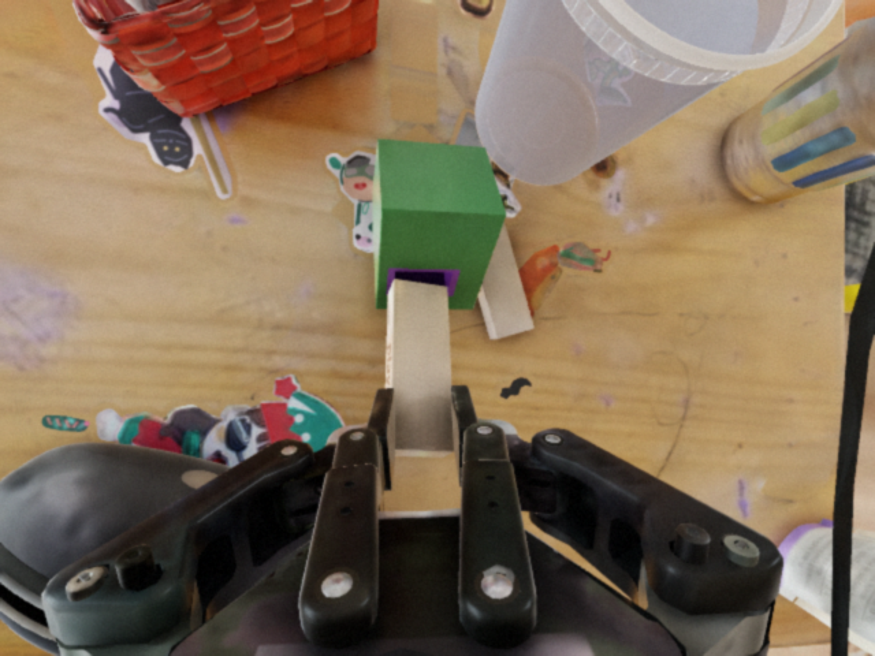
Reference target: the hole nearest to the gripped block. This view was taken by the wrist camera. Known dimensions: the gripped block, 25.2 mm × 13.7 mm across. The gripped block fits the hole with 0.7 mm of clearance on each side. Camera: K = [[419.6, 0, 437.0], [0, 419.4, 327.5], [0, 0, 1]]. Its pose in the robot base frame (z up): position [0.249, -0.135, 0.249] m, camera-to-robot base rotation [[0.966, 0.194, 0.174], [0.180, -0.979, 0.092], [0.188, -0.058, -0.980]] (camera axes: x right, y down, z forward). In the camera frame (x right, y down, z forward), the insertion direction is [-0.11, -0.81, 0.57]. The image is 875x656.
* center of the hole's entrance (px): (422, 282)
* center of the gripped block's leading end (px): (417, 290)
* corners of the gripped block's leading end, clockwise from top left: (394, 278), (447, 286), (438, 300), (387, 293)
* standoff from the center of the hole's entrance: 4 mm
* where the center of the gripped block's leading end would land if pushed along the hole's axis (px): (416, 283)
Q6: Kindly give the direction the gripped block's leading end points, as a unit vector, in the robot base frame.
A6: [-0.12, 0.91, -0.39]
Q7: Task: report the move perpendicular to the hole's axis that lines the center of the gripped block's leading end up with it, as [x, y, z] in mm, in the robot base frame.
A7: [2.7, 0.7, 0.2]
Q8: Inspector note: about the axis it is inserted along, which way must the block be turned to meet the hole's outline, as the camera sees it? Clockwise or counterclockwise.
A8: counterclockwise
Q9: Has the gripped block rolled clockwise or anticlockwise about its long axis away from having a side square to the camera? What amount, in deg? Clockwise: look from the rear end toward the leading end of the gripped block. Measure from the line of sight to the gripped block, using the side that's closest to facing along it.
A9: clockwise, 15 degrees
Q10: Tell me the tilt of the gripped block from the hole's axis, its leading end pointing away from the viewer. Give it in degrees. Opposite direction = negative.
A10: -9
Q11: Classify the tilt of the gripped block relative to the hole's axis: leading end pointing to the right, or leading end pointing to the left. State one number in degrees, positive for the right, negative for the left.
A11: 5
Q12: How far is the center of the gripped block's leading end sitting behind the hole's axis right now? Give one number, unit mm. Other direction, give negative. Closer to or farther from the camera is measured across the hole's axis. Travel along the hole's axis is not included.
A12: 0
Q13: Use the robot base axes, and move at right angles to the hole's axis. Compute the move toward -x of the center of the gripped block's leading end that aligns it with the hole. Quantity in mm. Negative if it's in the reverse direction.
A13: -3
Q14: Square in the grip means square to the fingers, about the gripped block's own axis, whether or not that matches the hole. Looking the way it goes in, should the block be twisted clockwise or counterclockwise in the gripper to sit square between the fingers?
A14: It should be twisted counterclockwise in the gripper.
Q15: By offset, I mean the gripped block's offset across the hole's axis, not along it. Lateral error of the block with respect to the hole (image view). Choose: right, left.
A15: Left
